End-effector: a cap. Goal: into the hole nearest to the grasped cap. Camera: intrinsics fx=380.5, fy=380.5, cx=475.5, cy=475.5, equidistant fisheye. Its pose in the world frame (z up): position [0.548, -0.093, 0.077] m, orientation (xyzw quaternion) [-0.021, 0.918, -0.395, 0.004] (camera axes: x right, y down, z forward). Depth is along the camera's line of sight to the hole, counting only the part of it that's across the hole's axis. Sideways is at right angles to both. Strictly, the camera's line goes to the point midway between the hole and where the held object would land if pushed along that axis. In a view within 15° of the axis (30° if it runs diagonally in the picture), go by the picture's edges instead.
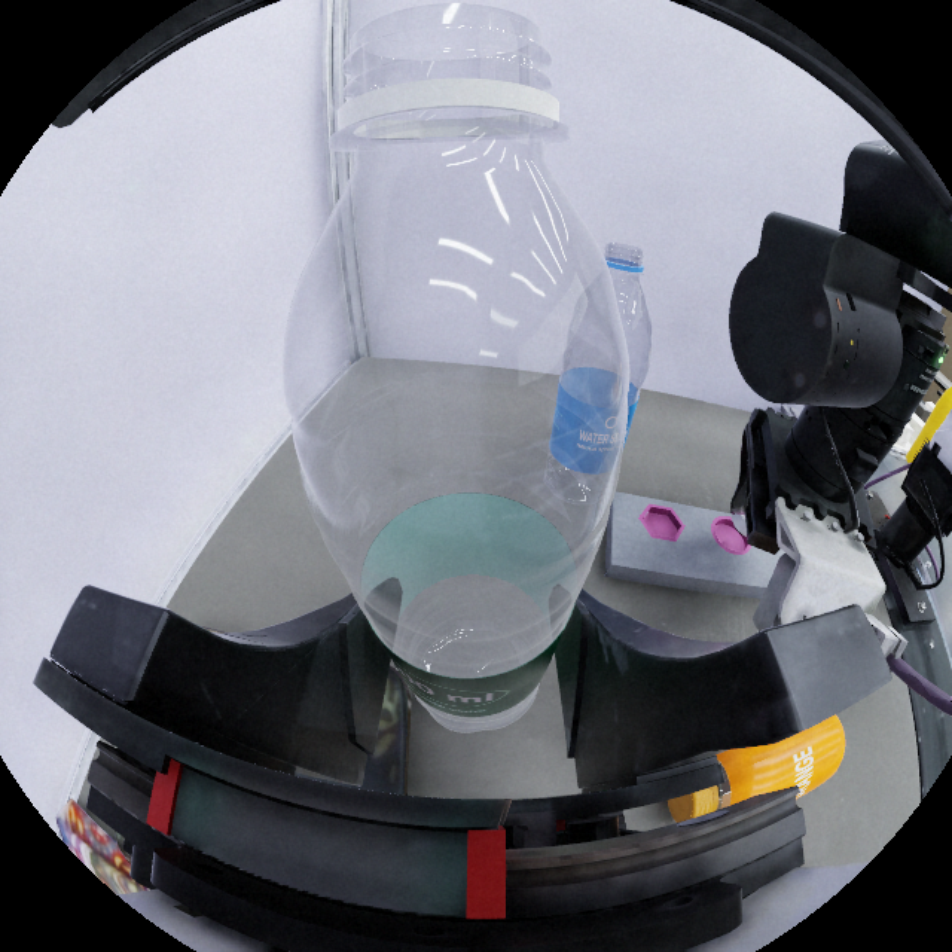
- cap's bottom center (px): (747, 522)
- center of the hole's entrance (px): (731, 534)
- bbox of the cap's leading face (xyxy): [731, 506, 763, 538]
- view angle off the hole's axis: 51 degrees
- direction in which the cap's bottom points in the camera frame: [0.04, 0.68, 0.73]
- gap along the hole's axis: 28.6 mm

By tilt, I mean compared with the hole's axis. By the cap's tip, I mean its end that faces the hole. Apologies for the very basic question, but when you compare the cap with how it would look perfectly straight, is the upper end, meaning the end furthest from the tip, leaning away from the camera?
No

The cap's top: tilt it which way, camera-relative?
Away from the camera.

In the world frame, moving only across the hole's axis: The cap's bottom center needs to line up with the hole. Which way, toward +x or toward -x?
-x

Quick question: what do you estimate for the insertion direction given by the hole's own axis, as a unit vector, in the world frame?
[0.00, 0.00, -1.00]

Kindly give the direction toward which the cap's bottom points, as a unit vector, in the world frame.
[-0.05, -0.07, -1.00]

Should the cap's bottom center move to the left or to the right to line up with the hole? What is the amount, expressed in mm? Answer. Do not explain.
5.4 mm left

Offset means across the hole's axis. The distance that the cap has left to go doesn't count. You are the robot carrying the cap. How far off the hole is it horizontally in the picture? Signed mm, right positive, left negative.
+5.4 mm

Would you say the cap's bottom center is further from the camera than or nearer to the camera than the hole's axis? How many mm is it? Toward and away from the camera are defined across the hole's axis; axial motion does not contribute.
8.6 mm nearer
